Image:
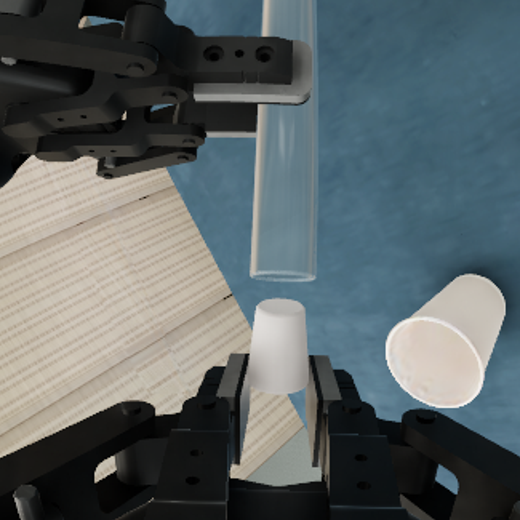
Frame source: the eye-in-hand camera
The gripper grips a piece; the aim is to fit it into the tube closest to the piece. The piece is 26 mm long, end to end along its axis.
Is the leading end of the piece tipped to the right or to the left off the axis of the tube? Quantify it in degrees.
0 degrees
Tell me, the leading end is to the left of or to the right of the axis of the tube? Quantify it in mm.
left, 0.4 mm
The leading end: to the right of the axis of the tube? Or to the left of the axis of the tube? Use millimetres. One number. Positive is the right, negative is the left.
-0.4
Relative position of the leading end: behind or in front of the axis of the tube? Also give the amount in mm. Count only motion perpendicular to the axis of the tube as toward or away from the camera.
Can't tell exactly from this view: somewhere between 9.0 mm in front and 10.0 mm behind. I'd look again from closer, or from another side.
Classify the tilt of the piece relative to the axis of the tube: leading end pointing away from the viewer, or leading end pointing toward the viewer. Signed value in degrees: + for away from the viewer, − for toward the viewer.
-24
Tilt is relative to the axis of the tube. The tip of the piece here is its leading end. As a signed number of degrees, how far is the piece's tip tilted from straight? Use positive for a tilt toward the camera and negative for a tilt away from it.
+24°
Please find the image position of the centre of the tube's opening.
(283, 278)
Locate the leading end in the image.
(280, 305)
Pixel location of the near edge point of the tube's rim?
(283, 274)
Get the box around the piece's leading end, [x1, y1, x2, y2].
[255, 297, 305, 314]
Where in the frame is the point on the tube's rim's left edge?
(253, 277)
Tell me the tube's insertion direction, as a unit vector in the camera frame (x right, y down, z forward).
[0.05, -0.99, 0.12]
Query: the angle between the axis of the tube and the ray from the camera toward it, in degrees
83 degrees
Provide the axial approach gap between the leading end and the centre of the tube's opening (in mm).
8.9 mm
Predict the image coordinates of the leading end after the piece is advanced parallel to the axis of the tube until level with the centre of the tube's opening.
(281, 277)
